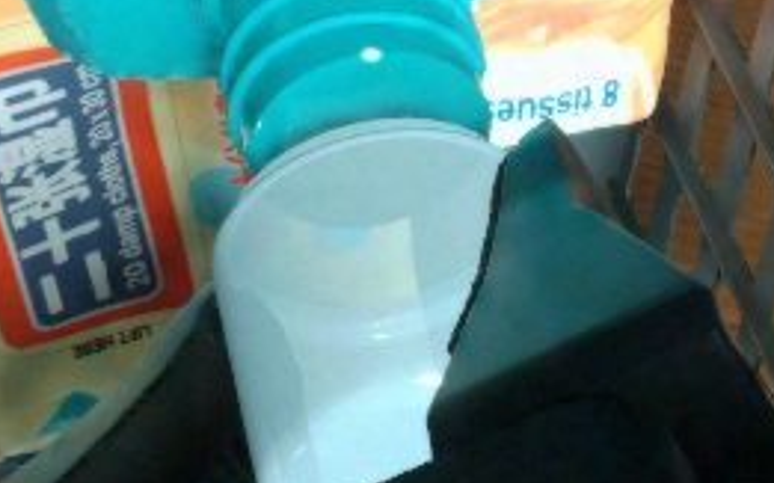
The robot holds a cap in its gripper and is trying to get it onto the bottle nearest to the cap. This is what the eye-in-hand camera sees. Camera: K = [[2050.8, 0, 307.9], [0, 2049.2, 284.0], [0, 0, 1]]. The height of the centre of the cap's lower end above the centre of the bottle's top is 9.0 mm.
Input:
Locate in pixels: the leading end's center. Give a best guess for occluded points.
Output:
(373, 217)
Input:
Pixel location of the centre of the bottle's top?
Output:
(372, 150)
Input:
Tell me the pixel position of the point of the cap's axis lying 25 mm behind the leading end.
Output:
(422, 419)
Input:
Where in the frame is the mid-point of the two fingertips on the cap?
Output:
(396, 261)
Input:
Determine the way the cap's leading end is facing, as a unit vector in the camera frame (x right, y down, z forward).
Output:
[-0.17, -0.79, 0.60]
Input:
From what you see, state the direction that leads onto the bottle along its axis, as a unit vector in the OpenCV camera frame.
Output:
[-0.16, -0.75, 0.64]
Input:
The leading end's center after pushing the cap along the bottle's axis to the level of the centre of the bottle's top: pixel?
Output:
(357, 155)
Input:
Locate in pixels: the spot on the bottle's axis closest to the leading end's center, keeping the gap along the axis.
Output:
(387, 213)
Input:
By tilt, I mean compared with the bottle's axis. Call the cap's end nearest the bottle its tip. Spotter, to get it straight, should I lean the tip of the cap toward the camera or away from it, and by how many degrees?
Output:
Away from the camera, 3°
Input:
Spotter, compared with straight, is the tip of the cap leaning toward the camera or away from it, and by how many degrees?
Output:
Toward the camera, 3°
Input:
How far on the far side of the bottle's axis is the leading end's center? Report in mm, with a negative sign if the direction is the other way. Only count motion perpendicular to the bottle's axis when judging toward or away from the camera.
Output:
0.2
